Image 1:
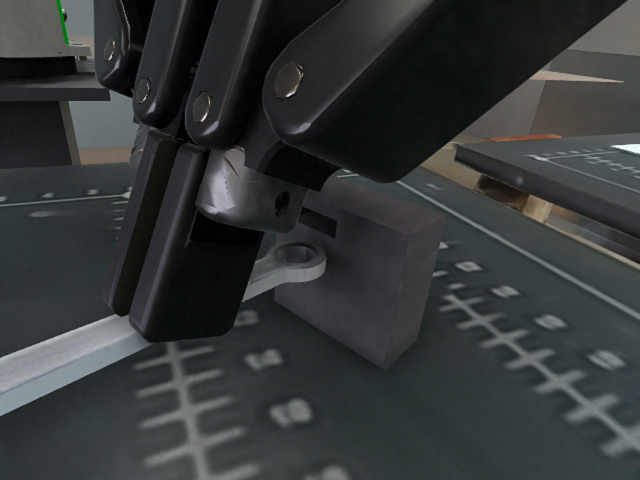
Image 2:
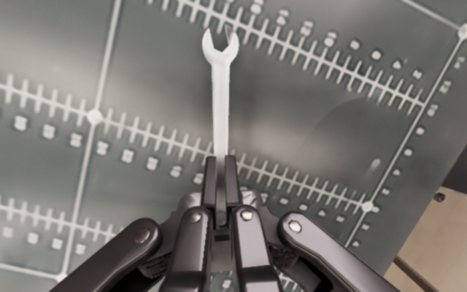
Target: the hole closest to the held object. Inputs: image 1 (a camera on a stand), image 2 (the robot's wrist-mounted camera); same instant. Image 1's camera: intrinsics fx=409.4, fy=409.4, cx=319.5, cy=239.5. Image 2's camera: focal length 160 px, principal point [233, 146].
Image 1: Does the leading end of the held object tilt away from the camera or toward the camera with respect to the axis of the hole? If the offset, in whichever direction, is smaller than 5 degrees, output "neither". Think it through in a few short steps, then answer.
If it were straight, the held object would be seen about 47° from end-on
It's seen about 50° from end-on
Its rear end leans 50 - 47 = 3° away from the camera, so its leading end points toward the camera
Final answer: neither
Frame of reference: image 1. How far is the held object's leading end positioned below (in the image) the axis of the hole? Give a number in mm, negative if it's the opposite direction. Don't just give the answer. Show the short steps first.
Leading end at [317, 251], hole at [313, 219]
Gap along the axis ≈ 1.8 mm
Pushed straight in, it lands at [321, 249]
Its miss has a component of 31.1 px down in the image
Scale that way ≈ 3.44 px/mm
Offset = 31.1 / 3.44 = 9.0 mm
Final answer: 9.0
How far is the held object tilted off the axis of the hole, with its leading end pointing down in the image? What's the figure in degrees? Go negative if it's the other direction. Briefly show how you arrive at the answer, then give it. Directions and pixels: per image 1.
Leading end at [317, 251]
50 mm back along its center line: [149, 322]
If it were straight, that would be at [157, 331]
The difference has a component of 10.9 px up in the image
At about 4.82 px/mm, that's 10.9 / 4.82 = 2.3 mm
Its rear end leans asin(2.3 / 50) = 3° that way, so its leading end points down in the image
Final answer: 3
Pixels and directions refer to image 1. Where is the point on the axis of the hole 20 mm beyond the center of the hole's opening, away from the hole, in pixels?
[260, 241]
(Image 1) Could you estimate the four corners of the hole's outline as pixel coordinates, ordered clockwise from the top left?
[292, 201], [337, 220], [335, 238], [291, 218]
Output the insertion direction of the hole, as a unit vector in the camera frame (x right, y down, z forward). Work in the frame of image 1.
[0.65, -0.31, 0.69]
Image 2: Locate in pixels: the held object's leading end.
[220, 227]
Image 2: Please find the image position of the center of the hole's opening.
[226, 237]
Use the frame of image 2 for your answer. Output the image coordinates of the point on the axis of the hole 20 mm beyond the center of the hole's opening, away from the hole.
[224, 211]
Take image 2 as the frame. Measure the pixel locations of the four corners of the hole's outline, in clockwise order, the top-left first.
[214, 235], [238, 233], [239, 239], [213, 241]
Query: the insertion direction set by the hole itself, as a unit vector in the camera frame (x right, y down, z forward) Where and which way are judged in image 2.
[0.05, 0.98, 0.20]
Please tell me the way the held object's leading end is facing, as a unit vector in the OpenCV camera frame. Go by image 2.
[-0.02, 0.98, 0.20]
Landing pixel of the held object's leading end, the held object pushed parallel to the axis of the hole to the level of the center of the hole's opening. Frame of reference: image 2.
[220, 229]
